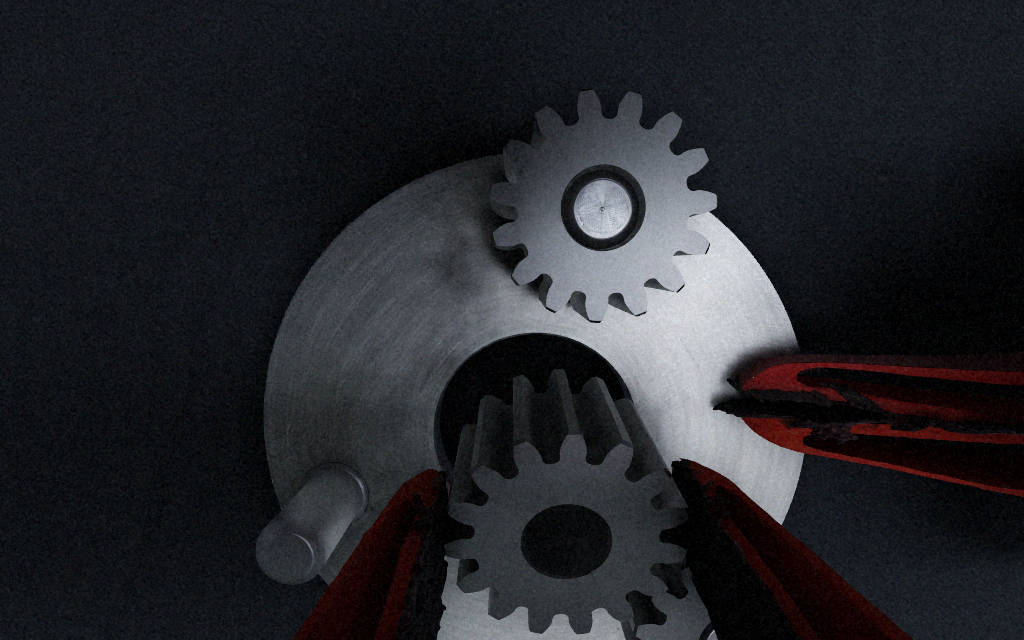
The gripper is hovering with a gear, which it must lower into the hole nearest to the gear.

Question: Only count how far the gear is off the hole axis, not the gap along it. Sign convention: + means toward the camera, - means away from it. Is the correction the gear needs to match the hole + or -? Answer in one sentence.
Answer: The correction is +.
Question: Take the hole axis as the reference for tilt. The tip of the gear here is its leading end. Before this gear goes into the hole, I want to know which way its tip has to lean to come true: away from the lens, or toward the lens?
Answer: Away from the lens
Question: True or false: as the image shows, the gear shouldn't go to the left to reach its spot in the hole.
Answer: False
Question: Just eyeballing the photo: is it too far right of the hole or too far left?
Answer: It's too far right.
